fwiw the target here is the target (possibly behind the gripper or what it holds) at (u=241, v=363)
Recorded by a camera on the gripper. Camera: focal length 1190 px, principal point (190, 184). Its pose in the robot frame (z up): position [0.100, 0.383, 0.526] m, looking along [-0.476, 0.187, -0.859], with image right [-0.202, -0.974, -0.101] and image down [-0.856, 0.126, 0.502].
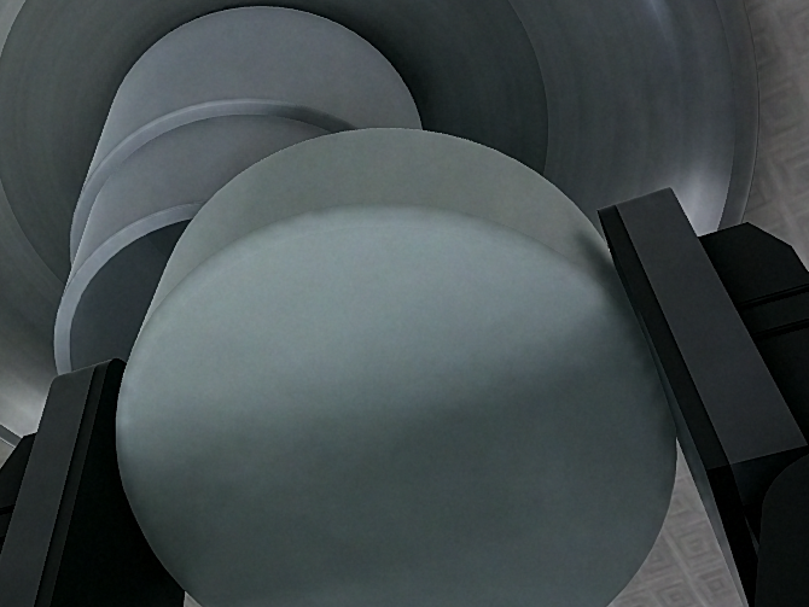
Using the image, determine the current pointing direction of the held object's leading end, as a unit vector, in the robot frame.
[-0.16, -0.02, -0.99]

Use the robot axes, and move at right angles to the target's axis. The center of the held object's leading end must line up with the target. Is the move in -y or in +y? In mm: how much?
+y, 17.1 mm

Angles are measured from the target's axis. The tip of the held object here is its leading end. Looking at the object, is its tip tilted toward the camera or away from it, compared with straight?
away

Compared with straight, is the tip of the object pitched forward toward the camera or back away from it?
The tip is pitched back away from the camera.

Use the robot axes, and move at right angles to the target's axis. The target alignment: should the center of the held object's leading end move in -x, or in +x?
-x

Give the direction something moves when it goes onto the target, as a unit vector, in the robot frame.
[0.00, 0.00, -1.00]

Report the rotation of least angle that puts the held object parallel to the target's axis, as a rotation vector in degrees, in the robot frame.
[1, -9, 0]

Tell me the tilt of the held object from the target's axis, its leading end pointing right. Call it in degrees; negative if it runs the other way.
+3

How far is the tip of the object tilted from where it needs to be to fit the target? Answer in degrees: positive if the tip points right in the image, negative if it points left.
+3°

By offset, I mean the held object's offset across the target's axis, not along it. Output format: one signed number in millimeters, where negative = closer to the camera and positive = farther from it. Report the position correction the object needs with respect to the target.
6.8

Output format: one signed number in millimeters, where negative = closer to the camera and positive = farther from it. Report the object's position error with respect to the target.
-6.8

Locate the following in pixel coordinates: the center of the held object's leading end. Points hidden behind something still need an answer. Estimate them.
(385, 350)

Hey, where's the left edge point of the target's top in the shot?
(53, 356)

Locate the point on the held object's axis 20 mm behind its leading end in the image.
(385, 453)

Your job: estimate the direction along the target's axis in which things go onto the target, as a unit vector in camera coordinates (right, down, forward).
[0.10, -0.50, 0.86]

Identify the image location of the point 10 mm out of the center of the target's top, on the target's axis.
(236, 421)

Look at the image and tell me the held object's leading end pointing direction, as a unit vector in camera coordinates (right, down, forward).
[0.15, -0.36, 0.92]

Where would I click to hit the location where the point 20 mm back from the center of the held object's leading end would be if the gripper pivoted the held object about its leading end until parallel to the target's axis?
(394, 480)

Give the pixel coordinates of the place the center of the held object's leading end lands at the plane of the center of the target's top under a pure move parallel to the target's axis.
(384, 321)

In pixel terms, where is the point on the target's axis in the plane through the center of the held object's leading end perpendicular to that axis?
(238, 392)
